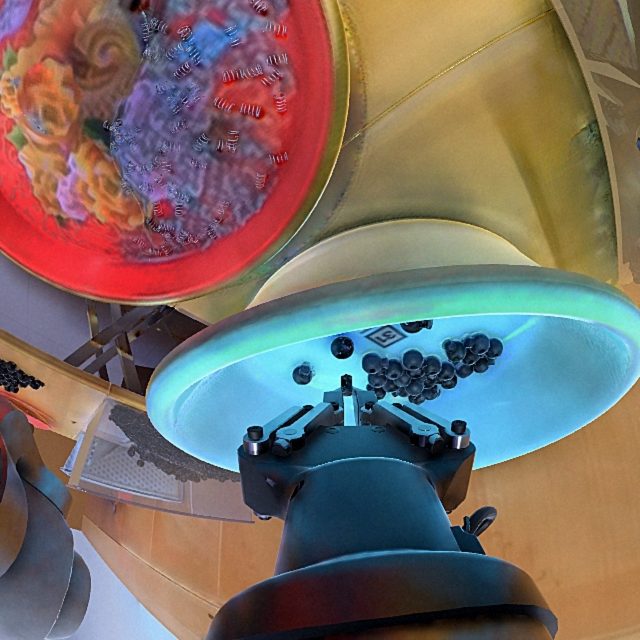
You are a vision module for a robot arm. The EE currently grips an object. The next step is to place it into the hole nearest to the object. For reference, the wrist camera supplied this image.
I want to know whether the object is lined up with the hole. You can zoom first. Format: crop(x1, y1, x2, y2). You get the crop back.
crop(290, 330, 390, 430)
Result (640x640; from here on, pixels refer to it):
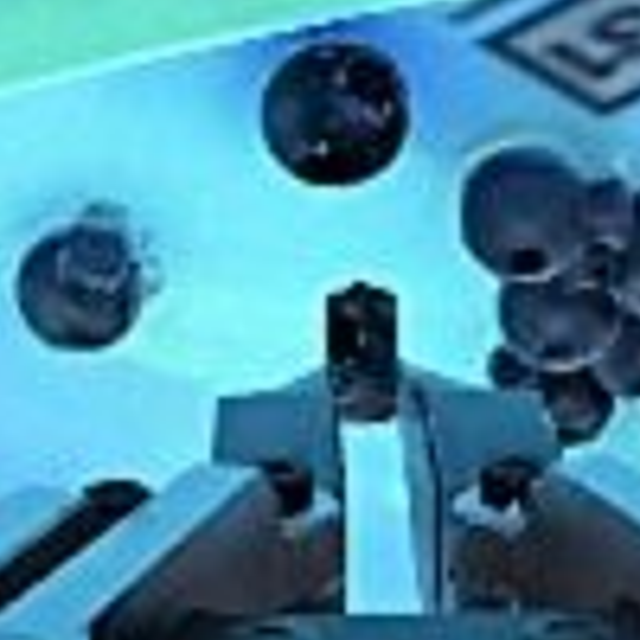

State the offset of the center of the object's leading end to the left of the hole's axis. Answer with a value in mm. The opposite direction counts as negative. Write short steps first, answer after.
Leading end at [360, 285], hole at [337, 164]
Gap along the axis ≈ 14.6 mm
Pushed straight in, it lands at [355, 173]
Its miss has a component of 17.5 px right
Scale that way ≈ 8.6 px/mm
Offset = 17.5 / 8.6 = 2.0 mm
=> -2.0
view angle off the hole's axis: 60°
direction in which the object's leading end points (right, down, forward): [0.01, -0.81, 0.59]
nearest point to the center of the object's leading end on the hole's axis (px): [341, 276]
